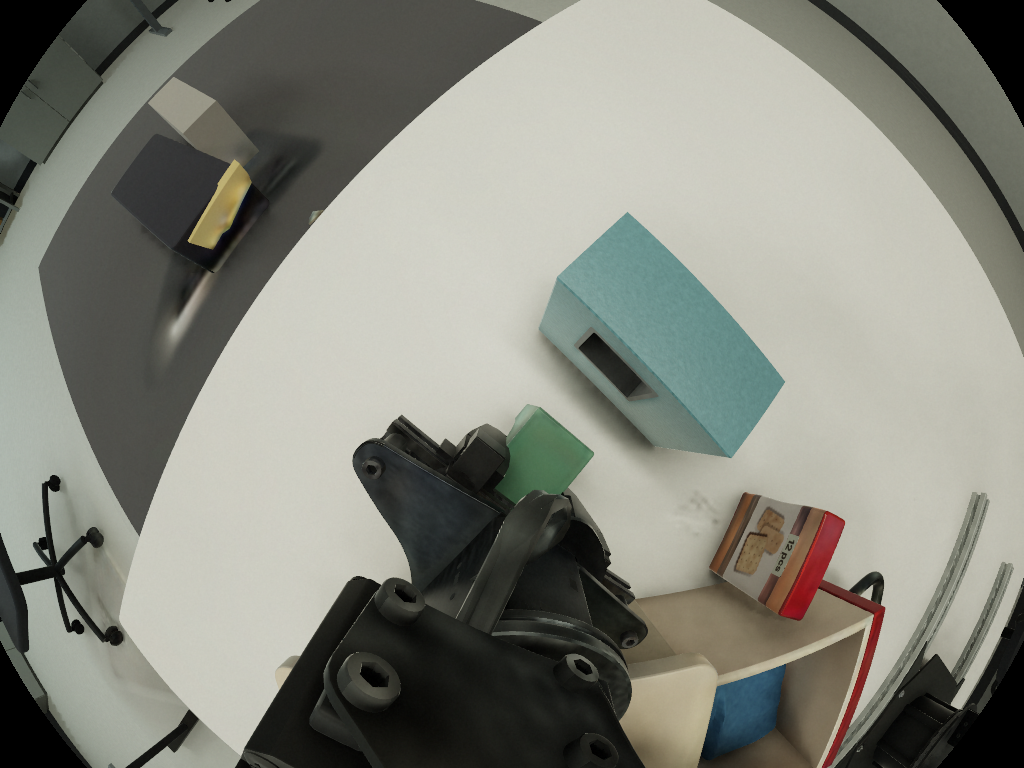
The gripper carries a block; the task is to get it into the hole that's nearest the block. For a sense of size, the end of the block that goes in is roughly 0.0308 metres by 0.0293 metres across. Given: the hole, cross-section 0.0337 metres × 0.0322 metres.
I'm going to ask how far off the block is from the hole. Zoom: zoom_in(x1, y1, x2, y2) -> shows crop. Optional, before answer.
zoom_in(460, 250, 720, 510)
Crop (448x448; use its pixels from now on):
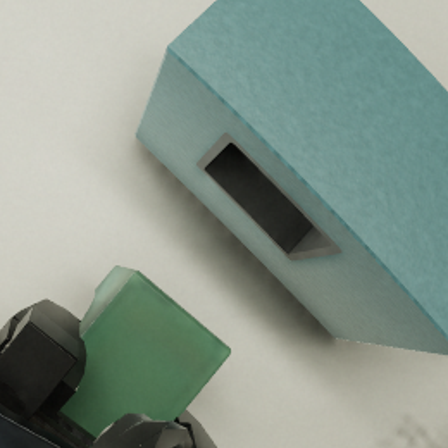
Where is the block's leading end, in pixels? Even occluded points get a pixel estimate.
(171, 304)
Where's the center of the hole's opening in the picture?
(262, 203)
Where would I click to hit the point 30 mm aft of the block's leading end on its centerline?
(91, 400)
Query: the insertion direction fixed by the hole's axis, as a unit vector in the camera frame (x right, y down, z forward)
[0.71, -0.70, 0.08]
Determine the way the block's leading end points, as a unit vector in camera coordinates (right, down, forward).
[0.64, -0.77, 0.08]
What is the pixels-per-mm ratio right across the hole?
4.1
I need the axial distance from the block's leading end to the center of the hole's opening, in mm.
32.5 mm
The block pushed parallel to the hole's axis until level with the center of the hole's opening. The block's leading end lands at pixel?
(262, 209)
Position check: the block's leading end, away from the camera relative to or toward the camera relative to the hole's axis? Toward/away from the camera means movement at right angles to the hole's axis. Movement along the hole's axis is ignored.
Away
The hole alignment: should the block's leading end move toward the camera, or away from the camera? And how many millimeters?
Toward, 3.8 mm
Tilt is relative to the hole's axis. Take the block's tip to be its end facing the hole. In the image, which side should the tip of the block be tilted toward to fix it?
Right
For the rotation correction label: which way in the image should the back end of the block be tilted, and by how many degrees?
Left, 5°
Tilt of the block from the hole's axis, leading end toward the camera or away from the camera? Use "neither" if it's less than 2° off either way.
neither
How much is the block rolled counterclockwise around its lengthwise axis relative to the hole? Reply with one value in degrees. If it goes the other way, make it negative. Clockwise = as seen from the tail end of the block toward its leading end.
-7
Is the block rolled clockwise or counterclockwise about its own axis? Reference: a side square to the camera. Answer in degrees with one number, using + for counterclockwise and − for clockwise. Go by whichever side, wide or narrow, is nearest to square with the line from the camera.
-14
